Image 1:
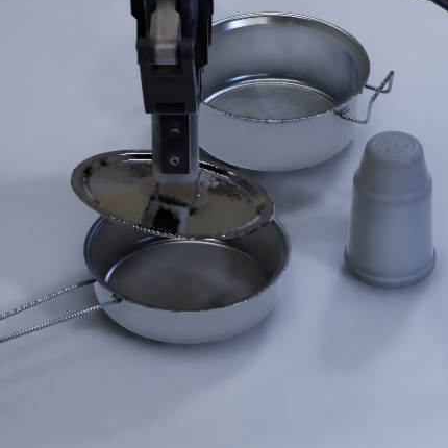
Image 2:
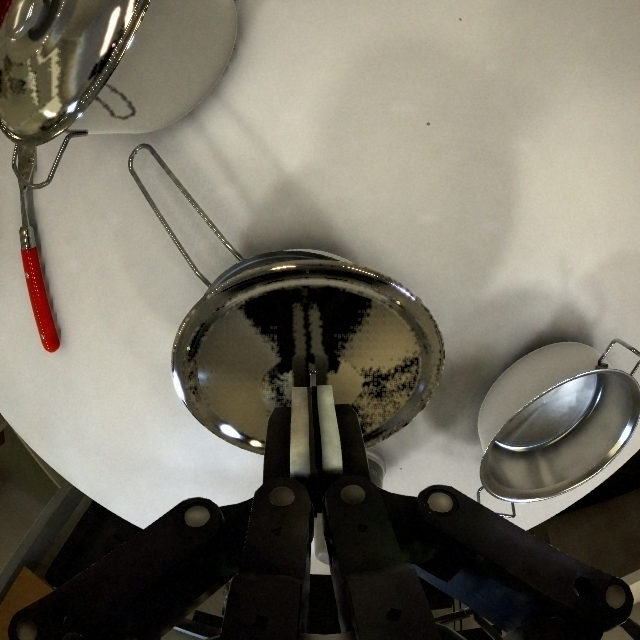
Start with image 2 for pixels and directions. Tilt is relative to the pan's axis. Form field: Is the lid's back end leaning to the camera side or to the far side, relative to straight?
The back end leans 5° to the far side.
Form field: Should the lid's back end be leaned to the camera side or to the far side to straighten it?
The back end should be leaned 5° to the camera side.
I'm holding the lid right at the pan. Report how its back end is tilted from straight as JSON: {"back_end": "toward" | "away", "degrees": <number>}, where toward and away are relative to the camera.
{"back_end": "away", "degrees": 5}
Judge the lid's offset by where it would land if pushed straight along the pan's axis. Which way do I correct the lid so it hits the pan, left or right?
left
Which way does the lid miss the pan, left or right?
right
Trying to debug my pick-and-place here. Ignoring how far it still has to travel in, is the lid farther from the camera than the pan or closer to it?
Closer
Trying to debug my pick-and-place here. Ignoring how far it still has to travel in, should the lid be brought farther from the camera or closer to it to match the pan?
Farther
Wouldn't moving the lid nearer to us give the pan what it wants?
No
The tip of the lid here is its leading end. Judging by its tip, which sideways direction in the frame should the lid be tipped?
Right
